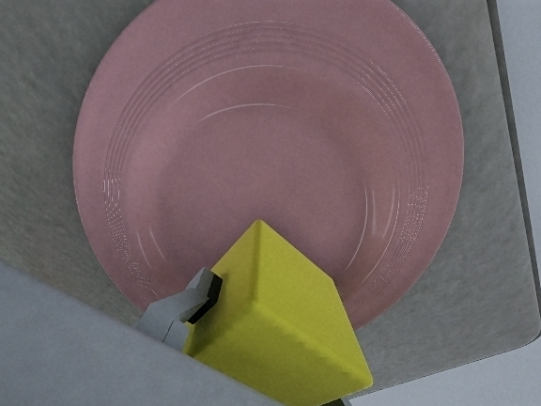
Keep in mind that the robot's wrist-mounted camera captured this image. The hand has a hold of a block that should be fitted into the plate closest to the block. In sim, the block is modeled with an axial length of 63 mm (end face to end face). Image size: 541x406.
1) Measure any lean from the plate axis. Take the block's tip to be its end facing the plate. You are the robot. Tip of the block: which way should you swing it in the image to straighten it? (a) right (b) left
b

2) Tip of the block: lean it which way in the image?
Left

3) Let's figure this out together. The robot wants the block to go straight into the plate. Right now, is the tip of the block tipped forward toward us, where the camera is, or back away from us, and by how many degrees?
Forward toward us, 2 degrees.

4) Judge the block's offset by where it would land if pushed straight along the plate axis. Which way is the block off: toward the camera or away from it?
Away from the camera, 24 mm.

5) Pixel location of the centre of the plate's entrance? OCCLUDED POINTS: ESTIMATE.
[258, 244]

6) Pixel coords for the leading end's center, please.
[262, 281]

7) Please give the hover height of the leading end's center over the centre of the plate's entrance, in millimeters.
3

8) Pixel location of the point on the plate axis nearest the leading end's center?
[258, 246]

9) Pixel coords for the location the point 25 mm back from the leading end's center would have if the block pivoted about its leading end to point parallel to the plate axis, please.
[263, 310]

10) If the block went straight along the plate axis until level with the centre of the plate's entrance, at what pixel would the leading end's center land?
[262, 278]
